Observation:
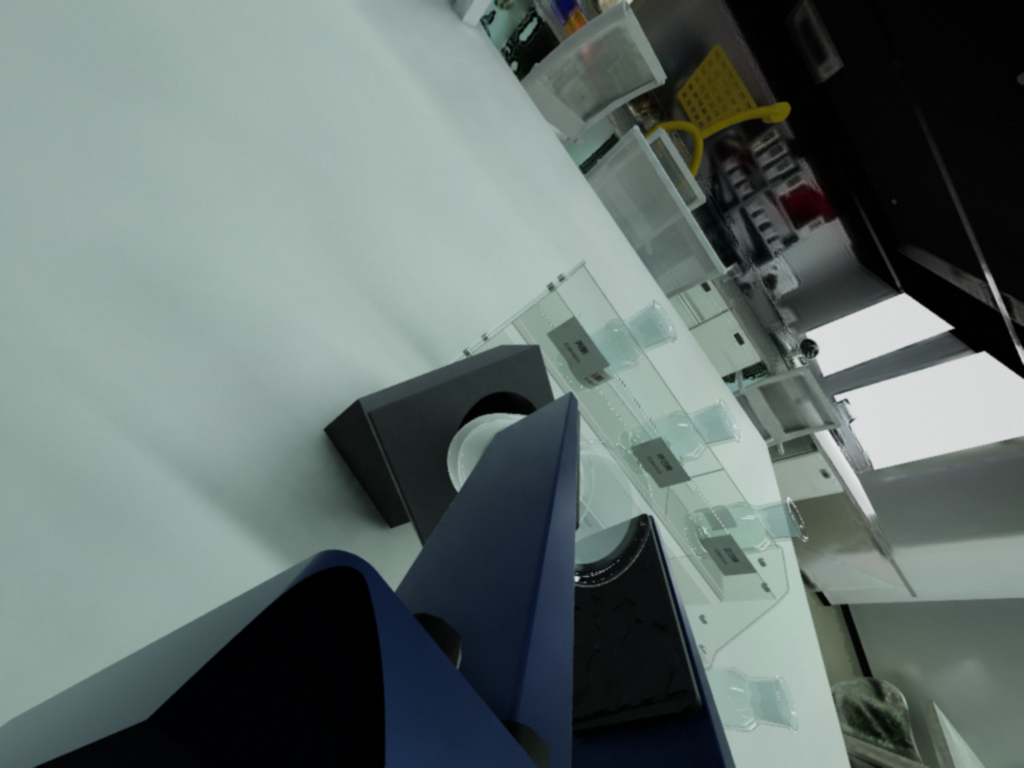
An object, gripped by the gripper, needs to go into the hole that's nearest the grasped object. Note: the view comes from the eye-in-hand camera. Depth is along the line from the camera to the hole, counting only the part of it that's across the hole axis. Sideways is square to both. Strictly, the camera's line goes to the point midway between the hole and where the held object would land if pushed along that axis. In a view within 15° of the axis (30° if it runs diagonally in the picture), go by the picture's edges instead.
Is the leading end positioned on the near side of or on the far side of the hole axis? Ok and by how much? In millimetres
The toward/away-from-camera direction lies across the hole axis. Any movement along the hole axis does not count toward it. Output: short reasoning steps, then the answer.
Leading end at (492, 459), hole at (502, 439)
Gap along the axis ≈ 5.7 mm
Pushed straight in, it lands at (488, 456)
Its miss has a component of 3.7 px to the near side
Scale that way ≈ 1.79 px/mm
Offset = 3.7 / 1.79 = 2.1 mm
Answer: Near side, 2.1 mm
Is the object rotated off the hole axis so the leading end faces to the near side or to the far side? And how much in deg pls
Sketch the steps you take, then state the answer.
If it were straight, the object would be seen about 29° from end-on
It's seen about 18° from end-on
Its back end leans 29 - 18 = 11° to the near side, so its leading end points to the far side
Answer: Far side, 11°
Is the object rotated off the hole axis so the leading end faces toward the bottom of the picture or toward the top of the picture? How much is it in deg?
Down, 3°
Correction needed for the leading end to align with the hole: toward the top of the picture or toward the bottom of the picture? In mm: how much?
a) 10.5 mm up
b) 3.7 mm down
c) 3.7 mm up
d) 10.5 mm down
a
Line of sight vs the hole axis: 29°
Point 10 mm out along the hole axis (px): (511, 444)
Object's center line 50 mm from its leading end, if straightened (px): (550, 498)
